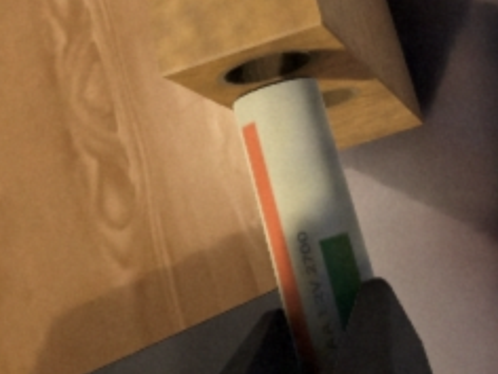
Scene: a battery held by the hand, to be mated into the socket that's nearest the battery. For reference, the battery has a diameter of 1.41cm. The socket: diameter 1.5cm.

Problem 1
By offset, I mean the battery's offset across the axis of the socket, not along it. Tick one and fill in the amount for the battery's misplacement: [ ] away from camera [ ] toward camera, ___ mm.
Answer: Toward camera, 3.7 mm
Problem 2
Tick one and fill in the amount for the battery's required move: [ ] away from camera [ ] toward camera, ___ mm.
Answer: Away from camera, 3.7 mm
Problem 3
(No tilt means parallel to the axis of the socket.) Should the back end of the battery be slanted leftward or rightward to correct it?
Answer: It should be slanted leftward.
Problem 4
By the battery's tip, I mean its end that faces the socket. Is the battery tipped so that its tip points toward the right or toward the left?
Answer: Its tip points toward the left.
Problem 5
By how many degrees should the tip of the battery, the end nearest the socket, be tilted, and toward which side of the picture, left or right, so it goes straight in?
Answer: 2° to the right
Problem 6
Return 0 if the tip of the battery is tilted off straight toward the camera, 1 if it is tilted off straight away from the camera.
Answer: 0
